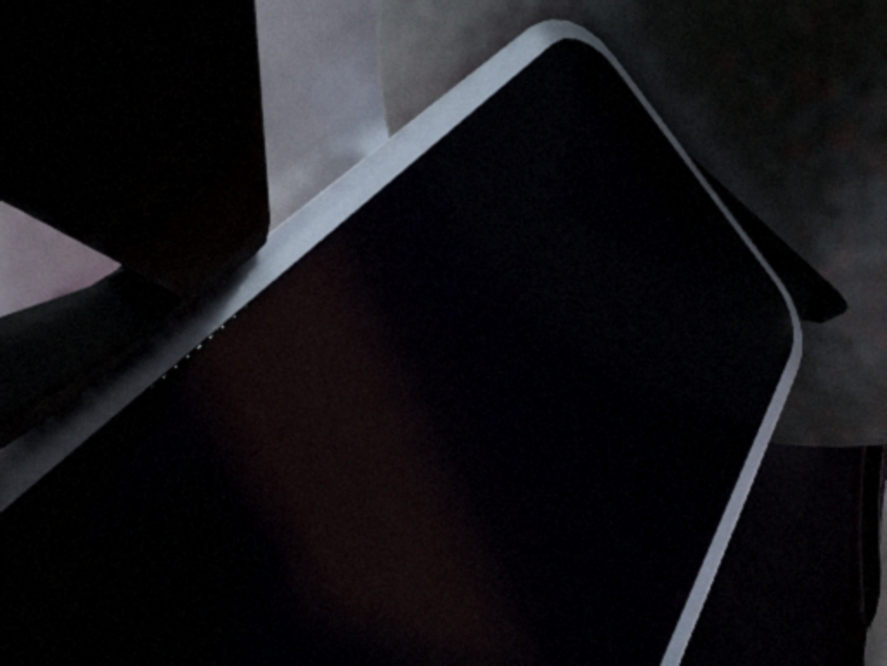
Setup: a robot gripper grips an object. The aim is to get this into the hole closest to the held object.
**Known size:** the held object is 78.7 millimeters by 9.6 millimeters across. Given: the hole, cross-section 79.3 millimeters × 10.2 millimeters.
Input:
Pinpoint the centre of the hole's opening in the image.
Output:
(684, 182)

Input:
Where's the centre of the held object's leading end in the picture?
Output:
(685, 179)

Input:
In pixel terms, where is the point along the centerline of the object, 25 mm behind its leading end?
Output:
(632, 253)

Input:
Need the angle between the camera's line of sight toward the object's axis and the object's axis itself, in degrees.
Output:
35

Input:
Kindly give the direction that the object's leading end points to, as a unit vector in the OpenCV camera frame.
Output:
[0.55, -0.63, 0.55]

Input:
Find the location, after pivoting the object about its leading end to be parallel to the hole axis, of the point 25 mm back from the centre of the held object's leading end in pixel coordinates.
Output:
(633, 257)

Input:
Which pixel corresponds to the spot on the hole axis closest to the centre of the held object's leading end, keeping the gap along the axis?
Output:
(680, 187)

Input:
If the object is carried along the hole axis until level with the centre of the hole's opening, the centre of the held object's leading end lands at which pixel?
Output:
(689, 174)

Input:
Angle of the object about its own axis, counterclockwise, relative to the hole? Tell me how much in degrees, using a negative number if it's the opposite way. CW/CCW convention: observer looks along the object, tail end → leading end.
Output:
-11

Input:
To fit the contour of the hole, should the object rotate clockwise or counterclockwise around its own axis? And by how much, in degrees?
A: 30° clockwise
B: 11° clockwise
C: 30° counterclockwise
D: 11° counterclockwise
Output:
D

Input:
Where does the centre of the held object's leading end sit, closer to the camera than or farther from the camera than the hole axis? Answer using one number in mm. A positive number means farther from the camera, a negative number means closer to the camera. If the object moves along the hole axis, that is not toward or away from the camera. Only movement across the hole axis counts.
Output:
-2

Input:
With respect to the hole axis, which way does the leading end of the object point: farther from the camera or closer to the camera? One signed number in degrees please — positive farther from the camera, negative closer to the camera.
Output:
1

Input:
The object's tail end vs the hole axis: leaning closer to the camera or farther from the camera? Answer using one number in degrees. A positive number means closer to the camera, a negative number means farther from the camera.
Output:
1

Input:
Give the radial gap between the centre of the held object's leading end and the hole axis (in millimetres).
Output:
2
